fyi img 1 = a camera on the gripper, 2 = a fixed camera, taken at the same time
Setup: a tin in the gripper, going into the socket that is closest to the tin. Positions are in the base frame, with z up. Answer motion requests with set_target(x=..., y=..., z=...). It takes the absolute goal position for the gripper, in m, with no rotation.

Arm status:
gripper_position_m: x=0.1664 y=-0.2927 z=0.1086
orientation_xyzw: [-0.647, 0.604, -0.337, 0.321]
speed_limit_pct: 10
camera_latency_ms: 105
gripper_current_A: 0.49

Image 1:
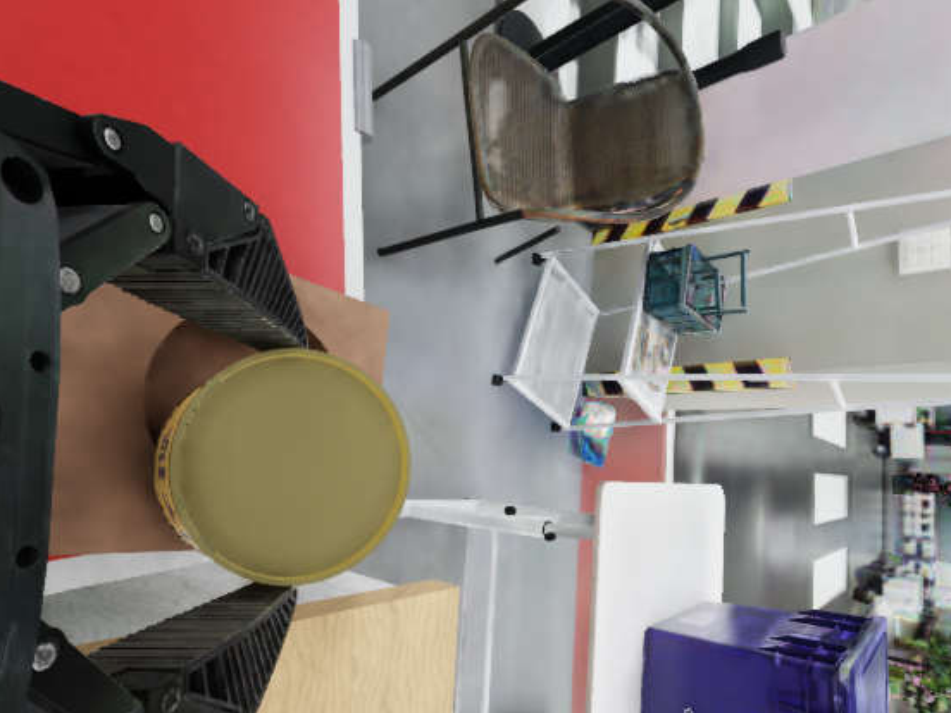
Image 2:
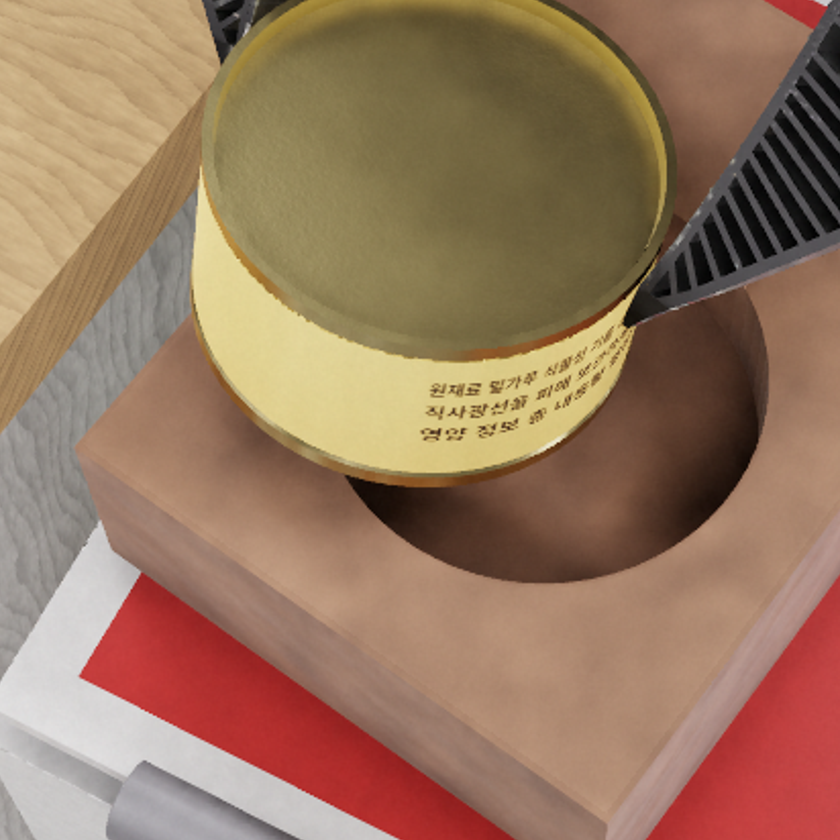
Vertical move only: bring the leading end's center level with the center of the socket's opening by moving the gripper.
set_target(x=0.1664, y=-0.2927, z=0.1004)
